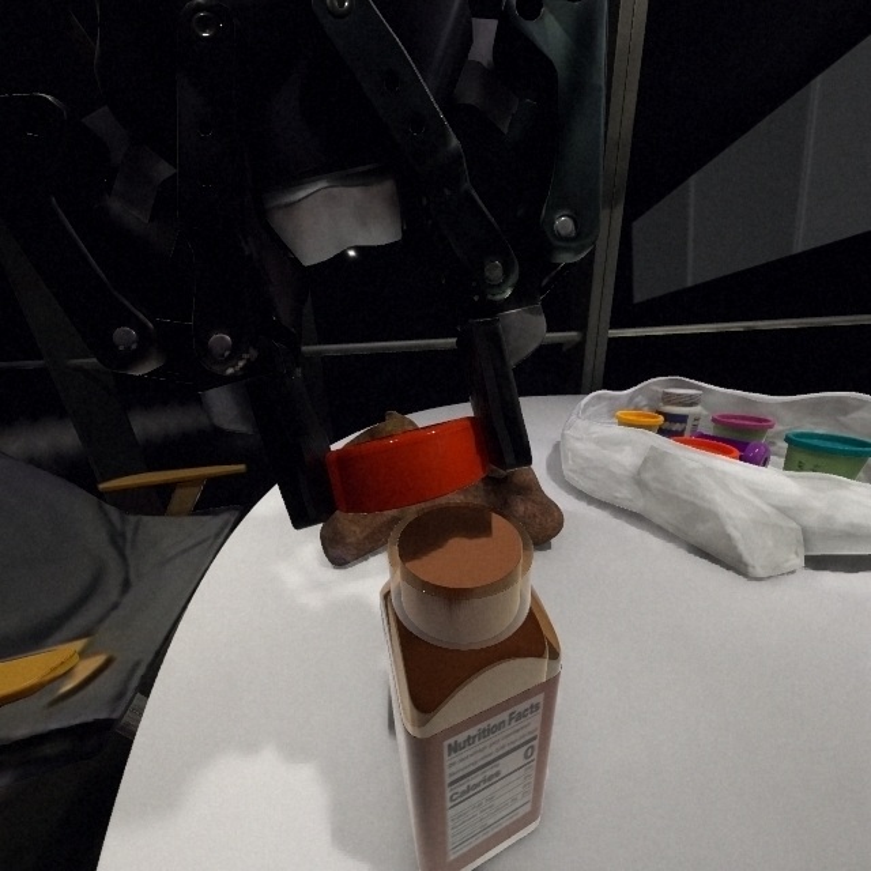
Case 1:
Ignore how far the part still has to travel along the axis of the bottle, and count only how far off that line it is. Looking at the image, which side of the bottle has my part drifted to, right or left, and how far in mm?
Left, 11.3 mm
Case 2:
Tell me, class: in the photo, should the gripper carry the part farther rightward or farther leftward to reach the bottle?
It should carry it farther rightward.
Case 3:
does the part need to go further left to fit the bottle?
no
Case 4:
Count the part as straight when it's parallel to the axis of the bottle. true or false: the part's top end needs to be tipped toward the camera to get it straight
true
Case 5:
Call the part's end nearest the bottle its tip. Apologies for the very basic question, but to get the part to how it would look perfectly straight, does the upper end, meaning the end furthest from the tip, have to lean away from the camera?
No
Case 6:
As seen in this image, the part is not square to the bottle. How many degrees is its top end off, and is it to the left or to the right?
11 degrees, to the left
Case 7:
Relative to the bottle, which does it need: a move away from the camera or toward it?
toward
